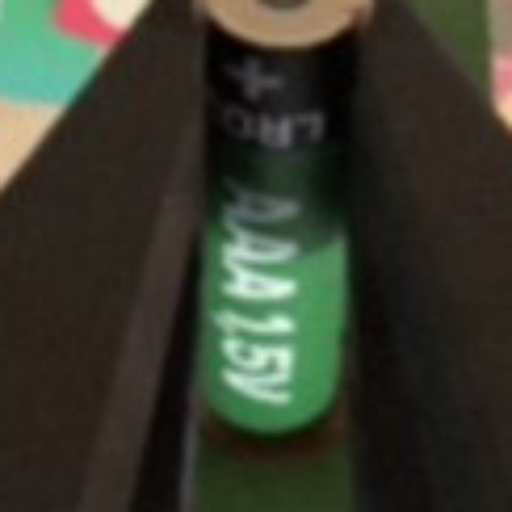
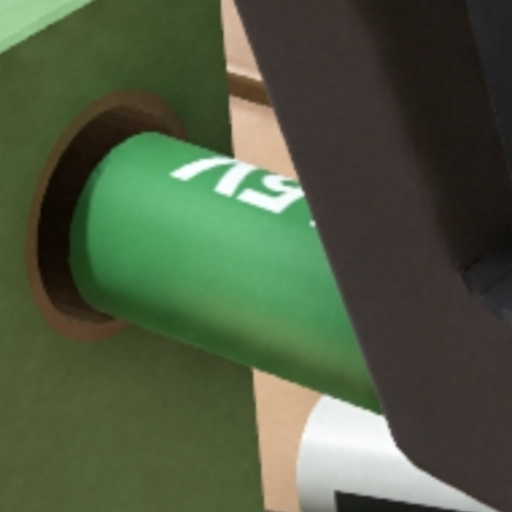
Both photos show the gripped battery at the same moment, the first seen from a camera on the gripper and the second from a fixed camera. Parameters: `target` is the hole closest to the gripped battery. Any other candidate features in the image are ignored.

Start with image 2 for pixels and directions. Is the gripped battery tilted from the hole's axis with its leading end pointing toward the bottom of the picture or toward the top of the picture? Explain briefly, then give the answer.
Leading end at (122, 219)
10 mm back along its center line: (265, 271)
If it were straight, that would be at (264, 261)
The difference has a component of 8.7 px toward the bottom of the picture
At about 18.57 px/mm, that's 8.7 / 18.57 = 0.5 mm
Its back end leans asin(0.5 / 10) = 3° that way, so its leading end points toward the top of the picture
Final answer: up
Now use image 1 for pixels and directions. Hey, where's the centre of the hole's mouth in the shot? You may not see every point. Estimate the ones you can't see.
(272, 382)
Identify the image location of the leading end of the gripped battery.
(268, 376)
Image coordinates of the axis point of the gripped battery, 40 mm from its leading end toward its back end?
(281, 24)
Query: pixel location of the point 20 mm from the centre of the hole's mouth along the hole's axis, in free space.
(281, 246)
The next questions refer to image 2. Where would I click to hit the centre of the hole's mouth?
(110, 215)
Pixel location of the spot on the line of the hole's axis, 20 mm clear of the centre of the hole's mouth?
(398, 300)
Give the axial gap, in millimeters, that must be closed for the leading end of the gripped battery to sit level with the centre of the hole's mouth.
0.5 mm
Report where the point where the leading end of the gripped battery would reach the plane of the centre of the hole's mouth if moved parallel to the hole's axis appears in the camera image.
(115, 217)
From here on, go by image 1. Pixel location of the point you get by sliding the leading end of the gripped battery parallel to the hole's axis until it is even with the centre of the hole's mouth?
(268, 379)
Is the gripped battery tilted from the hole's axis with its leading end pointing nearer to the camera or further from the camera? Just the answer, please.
nearer
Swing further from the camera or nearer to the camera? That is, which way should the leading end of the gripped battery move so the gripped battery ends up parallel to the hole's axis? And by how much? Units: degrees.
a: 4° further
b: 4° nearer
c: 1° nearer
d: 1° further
a
